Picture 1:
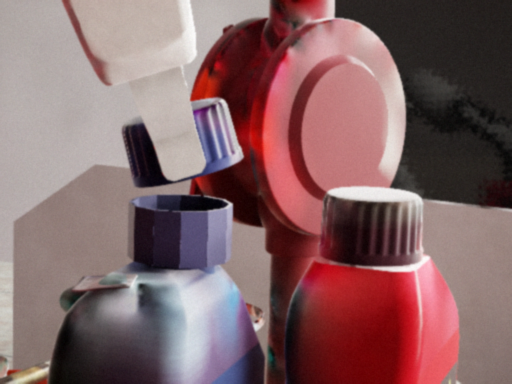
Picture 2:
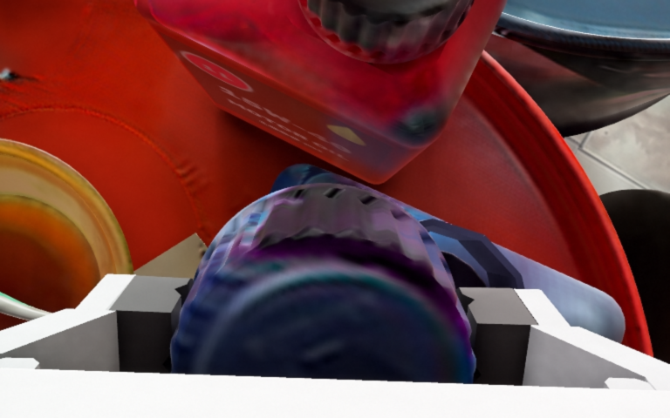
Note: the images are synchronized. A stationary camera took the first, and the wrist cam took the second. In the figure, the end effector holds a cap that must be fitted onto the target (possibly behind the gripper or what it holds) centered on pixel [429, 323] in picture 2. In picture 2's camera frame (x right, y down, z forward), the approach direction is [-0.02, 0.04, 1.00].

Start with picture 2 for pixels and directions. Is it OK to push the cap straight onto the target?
No. Tilt the cap's rear end 16° toward the top of the picture, pivoting on its leading end. Move the cap 21.4 mm to the right and 4.0 mm toward the bottom of the picture. Then guide it straight on.
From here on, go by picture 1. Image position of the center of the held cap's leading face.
(188, 170)
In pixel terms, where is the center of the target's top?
(180, 202)
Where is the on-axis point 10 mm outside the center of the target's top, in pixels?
(181, 178)
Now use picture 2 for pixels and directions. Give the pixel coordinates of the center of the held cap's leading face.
(323, 310)
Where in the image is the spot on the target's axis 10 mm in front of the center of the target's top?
(438, 331)
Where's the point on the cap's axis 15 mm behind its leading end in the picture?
(323, 346)
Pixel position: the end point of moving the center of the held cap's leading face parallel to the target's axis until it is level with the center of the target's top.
(323, 304)
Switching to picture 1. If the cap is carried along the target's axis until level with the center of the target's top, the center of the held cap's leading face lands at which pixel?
(187, 194)
